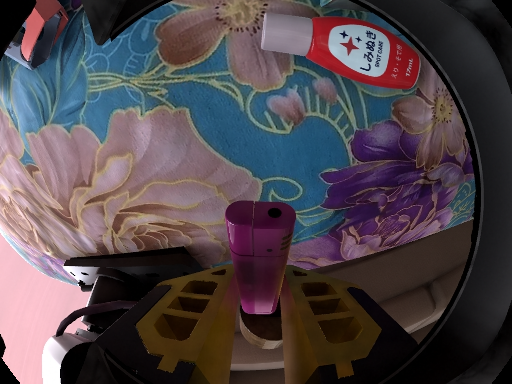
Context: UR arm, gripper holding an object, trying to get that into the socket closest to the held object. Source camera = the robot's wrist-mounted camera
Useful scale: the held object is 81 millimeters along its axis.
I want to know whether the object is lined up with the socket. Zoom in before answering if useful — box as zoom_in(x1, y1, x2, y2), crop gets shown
zoom_in(200, 210, 330, 340)
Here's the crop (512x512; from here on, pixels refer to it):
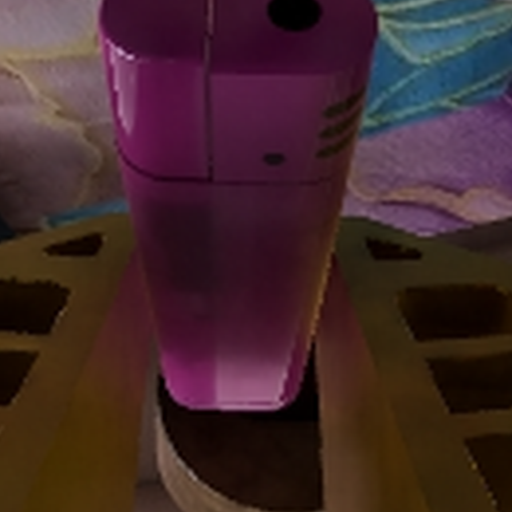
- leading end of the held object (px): (233, 380)
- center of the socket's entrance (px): (290, 390)
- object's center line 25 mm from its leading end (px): (233, 318)
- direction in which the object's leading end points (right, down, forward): [0.01, 0.76, 0.65]
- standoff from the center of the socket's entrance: 9.9 mm
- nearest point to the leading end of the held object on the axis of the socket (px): (298, 368)
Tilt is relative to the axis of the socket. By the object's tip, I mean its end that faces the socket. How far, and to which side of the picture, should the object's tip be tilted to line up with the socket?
3° to the left
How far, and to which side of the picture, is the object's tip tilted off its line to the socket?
3° to the right
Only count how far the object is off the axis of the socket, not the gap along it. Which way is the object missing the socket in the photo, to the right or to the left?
It's missing it to the left.
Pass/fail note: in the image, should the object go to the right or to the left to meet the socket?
To the right
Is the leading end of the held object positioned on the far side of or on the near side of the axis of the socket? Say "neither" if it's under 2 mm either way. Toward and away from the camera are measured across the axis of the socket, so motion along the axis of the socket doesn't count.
near side
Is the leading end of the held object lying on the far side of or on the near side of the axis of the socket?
near side
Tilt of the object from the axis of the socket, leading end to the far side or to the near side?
far side
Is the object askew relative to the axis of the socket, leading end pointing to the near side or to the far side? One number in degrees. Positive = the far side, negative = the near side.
3
